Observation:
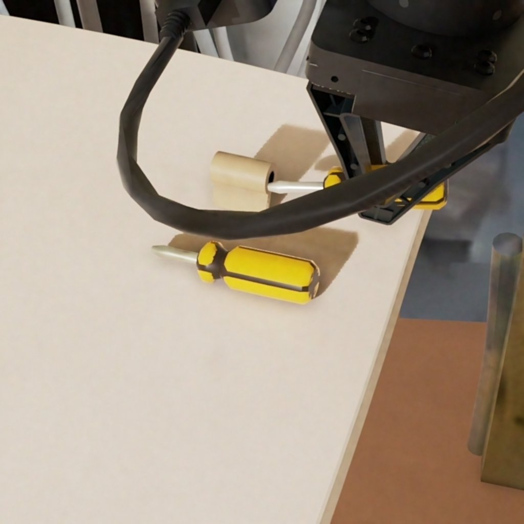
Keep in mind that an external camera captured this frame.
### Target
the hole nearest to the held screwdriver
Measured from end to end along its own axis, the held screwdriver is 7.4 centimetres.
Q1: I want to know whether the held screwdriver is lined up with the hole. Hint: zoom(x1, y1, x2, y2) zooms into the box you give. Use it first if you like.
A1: zoom(230, 150, 330, 250)
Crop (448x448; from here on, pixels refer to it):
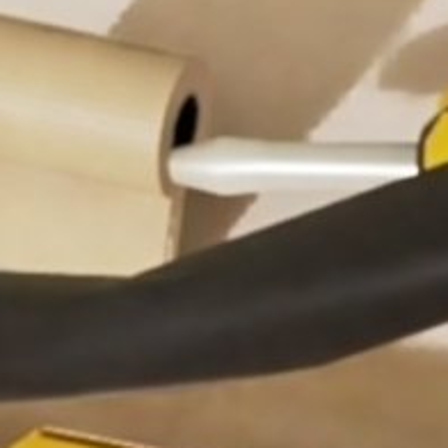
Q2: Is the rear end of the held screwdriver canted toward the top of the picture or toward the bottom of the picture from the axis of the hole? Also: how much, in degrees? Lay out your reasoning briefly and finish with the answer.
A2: Leading end at (175, 165)
20 mm back along its center line: (379, 165)
If it were straight, that would be at (375, 209)
The difference has a component of 44.4 px toward the top of the picture
At about 10.87 px/mm, that's 44.4 / 10.87 = 4.1 mm
Its rear end leans asin(4.1 / 20) = 12° that way, so its leading end points toward the bottom of the picture
Answer: 12° up
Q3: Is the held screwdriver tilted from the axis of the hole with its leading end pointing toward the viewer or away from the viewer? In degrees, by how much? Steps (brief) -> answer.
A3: If it were straight, the held screwdriver would be seen about 71° from end-on
It's seen about 70° from end-on
Its rear end leans 71 - 70 = 1° toward the viewer, so its leading end points away from the viewer
Answer: 1° away
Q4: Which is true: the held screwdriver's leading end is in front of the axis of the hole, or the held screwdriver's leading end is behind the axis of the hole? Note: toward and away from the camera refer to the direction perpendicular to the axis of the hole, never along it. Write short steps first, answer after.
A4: Leading end at (175, 165), hole at (185, 128)
Gap along the axis ≈ 1.2 mm
Pushed straight in, it lands at (163, 163)
Its miss has a component of 14.2 px toward the viewer
Scale that way ≈ 3.45 px/mm
Offset = 14.2 / 3.45 = 4.1 mm
Answer: In front
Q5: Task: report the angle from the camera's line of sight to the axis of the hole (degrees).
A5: 71
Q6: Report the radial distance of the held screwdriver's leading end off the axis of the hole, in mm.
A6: 5.5
